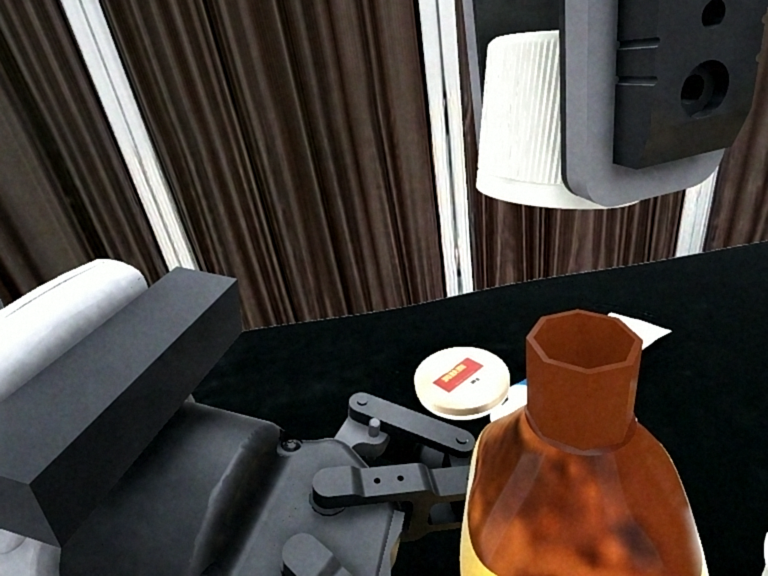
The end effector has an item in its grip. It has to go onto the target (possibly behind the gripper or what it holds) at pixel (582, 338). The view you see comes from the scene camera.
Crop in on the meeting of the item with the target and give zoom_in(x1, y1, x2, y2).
zoom_in(380, 70, 750, 440)
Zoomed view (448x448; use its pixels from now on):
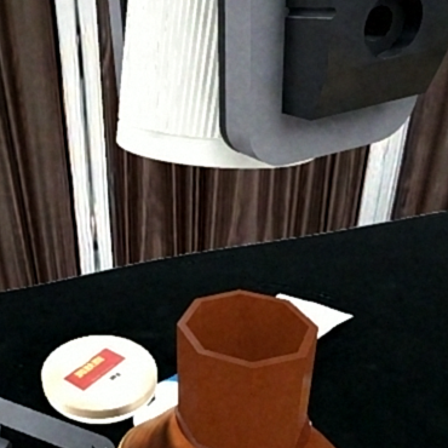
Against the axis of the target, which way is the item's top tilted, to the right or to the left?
Right
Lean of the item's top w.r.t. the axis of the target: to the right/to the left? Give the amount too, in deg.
Right, 7 deg
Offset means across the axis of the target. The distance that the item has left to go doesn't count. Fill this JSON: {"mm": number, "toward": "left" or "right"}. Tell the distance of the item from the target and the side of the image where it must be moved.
{"mm": 6, "toward": "right"}
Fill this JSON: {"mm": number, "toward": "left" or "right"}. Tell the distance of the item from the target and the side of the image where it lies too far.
{"mm": 6, "toward": "left"}
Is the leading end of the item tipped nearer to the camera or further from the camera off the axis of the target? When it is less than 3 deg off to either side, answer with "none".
Nearer
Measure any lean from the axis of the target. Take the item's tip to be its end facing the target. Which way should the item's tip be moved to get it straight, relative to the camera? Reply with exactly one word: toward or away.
away
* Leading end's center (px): (211, 145)
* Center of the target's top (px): (245, 324)
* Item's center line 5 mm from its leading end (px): (216, 112)
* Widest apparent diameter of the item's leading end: 201 px
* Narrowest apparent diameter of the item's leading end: 39 px
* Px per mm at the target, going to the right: 6.1
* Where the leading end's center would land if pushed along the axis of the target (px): (208, 323)
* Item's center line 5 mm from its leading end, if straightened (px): (212, 113)
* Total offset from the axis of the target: 6 mm
